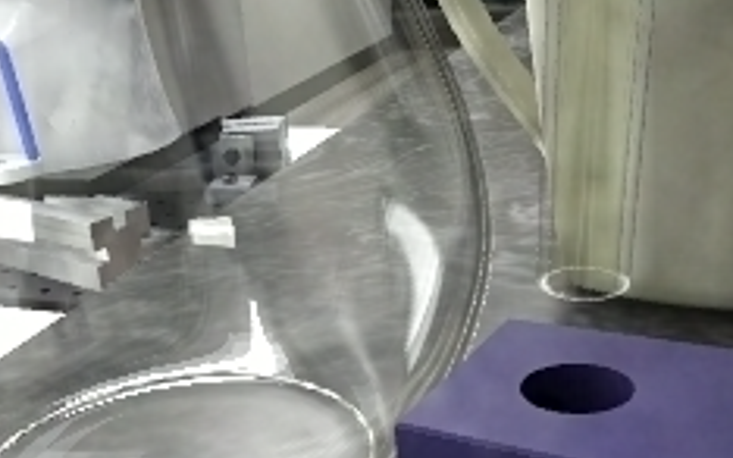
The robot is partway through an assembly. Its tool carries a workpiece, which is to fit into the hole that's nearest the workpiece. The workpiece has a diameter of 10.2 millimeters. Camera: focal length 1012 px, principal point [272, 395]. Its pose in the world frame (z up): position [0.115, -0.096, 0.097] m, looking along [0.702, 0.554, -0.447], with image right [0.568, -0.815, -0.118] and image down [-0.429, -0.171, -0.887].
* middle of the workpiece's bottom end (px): [582, 283]
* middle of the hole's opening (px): [576, 387]
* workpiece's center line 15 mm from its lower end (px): [590, 152]
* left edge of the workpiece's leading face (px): [535, 282]
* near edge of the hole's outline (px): [575, 414]
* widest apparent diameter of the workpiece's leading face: 94 px
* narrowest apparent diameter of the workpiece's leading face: 37 px
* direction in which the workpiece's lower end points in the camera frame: [0.10, 0.86, 0.50]
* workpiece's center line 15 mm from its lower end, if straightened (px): [585, 151]
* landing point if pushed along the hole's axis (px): [581, 353]

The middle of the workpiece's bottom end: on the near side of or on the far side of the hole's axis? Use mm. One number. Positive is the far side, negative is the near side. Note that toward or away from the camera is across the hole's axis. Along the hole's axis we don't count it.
8.8

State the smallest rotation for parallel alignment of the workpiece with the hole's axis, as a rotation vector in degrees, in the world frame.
[-3, 2, 0]

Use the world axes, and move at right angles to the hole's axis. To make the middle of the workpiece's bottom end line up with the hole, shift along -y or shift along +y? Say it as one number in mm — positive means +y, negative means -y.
-2.5

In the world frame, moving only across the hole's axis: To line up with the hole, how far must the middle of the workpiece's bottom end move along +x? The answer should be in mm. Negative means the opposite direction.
-8.4

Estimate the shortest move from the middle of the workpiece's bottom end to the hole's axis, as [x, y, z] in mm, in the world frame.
[-8.4, -2.5, 0.0]

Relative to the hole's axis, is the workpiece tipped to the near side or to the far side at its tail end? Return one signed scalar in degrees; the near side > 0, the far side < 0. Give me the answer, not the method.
3

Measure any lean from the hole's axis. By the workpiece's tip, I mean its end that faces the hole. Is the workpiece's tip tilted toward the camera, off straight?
No.

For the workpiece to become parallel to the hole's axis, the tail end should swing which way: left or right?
left

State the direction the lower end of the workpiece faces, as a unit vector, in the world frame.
[0.03, 0.05, -1.00]
